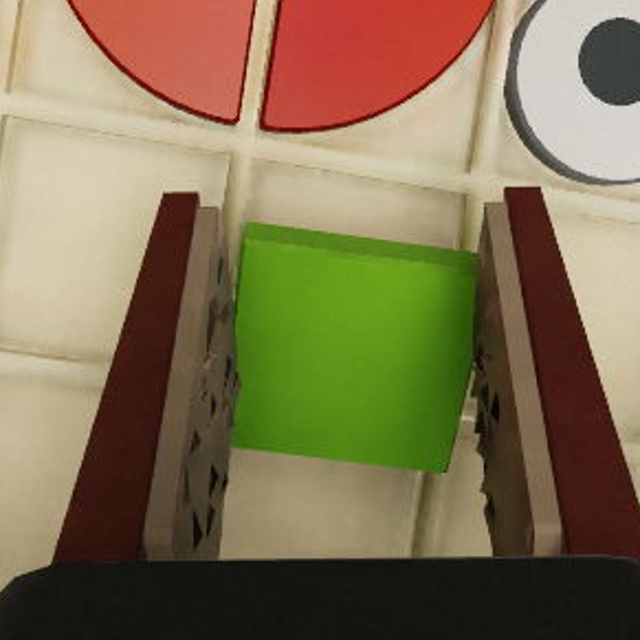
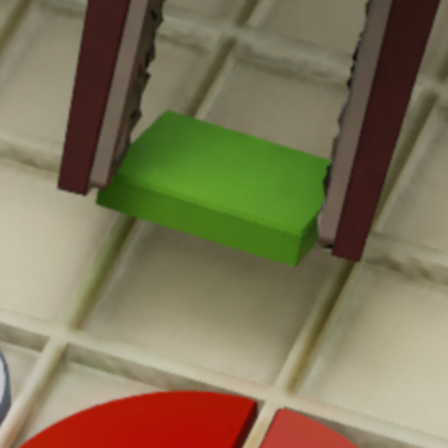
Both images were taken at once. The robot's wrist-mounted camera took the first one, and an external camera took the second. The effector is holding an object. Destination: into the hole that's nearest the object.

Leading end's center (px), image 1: (350, 342)
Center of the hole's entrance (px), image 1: (342, 287)
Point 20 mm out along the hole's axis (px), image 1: (366, 299)
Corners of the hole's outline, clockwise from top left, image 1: (250, 156), (468, 192), (433, 415), (213, 384)
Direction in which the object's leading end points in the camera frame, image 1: [0.01, -0.46, 0.89]
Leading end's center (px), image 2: (225, 202)
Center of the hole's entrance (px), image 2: (213, 283)
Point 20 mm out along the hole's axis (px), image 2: (212, 170)
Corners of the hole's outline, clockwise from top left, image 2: (156, 183), (350, 237), (273, 387), (74, 329)
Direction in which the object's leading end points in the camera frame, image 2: [-0.22, 0.89, 0.40]
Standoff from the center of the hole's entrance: 9 mm
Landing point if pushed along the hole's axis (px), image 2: (225, 251)
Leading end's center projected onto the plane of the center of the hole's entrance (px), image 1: (340, 334)
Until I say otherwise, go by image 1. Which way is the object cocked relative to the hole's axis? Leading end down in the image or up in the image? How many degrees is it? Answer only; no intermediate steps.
25.5° up
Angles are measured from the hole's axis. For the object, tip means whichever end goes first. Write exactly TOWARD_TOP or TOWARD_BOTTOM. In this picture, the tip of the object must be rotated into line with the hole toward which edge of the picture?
TOWARD_BOTTOM
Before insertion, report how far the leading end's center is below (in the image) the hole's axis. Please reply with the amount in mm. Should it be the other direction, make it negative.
6
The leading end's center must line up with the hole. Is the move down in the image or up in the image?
Up
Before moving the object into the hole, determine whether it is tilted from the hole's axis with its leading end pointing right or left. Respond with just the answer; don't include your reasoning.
Right
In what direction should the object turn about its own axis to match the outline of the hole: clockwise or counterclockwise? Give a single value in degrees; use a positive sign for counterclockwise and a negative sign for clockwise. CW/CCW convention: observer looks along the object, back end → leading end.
-2.2
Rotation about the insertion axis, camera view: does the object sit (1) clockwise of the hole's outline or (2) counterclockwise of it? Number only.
2
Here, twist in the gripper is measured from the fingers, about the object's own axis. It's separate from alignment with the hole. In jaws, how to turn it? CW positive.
-9.7°
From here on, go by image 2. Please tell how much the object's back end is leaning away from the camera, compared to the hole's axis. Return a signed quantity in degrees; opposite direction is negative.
23.8
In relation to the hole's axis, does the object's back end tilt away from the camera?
Yes
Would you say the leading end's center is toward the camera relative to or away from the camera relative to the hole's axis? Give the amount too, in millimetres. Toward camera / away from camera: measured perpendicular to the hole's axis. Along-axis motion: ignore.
5 mm away
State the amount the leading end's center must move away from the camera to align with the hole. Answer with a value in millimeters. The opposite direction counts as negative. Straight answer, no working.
-5
